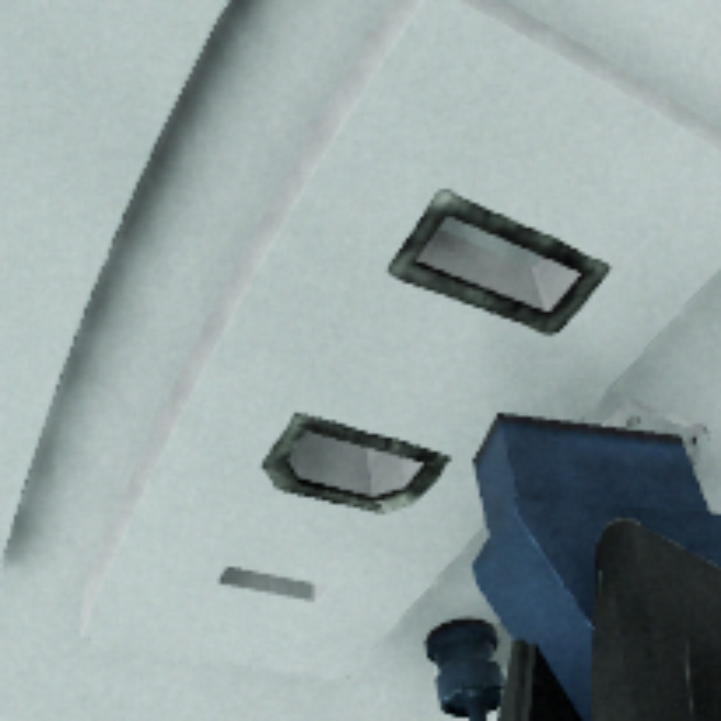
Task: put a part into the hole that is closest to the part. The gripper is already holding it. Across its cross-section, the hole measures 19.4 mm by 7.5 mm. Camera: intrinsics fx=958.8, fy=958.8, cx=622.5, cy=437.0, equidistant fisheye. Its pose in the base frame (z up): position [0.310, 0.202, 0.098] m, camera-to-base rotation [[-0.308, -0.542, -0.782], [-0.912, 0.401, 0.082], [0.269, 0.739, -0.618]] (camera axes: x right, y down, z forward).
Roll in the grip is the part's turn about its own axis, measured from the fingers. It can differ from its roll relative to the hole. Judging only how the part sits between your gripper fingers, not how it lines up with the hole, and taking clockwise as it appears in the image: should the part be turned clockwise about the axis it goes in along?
Yes

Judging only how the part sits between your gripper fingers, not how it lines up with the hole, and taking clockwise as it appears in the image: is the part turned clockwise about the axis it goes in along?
No

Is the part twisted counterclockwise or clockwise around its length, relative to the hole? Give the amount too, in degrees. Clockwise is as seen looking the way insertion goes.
Counterclockwise, 12°

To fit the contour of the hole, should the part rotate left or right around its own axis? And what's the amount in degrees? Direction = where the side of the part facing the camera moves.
Right, 12°

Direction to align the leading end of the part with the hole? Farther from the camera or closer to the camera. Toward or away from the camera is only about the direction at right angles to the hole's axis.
Farther

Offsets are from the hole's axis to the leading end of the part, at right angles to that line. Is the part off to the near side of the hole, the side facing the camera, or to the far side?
near

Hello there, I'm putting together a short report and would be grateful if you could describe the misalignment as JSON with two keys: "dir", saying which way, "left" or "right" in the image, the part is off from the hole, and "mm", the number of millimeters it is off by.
{"dir": "right", "mm": 2.2}

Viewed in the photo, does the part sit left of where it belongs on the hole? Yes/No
No

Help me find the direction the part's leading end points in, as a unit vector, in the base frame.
[0.02, -0.02, -1.00]

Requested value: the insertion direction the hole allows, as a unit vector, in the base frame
[0.00, 0.00, -1.00]

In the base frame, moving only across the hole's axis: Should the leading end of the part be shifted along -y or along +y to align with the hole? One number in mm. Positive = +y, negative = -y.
2.7

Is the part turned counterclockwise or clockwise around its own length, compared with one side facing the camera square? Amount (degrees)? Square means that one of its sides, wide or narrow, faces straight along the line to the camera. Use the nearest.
Clockwise, 36°
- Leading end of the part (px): (579, 447)
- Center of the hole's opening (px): (501, 270)
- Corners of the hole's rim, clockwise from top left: (447, 214), (587, 275), (550, 319), (411, 265)
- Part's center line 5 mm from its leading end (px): (592, 492)
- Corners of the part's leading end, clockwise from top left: (498, 412), (681, 435), (649, 478), (471, 461)
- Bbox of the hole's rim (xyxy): [411, 214, 587, 319]
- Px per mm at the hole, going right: 8.8
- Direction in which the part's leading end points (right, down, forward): [-0.26, -0.76, 0.60]
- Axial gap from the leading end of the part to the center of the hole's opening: 30.5 mm
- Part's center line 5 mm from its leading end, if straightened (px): (593, 491)
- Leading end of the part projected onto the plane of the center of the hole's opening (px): (513, 242)
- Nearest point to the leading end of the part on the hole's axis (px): (563, 476)
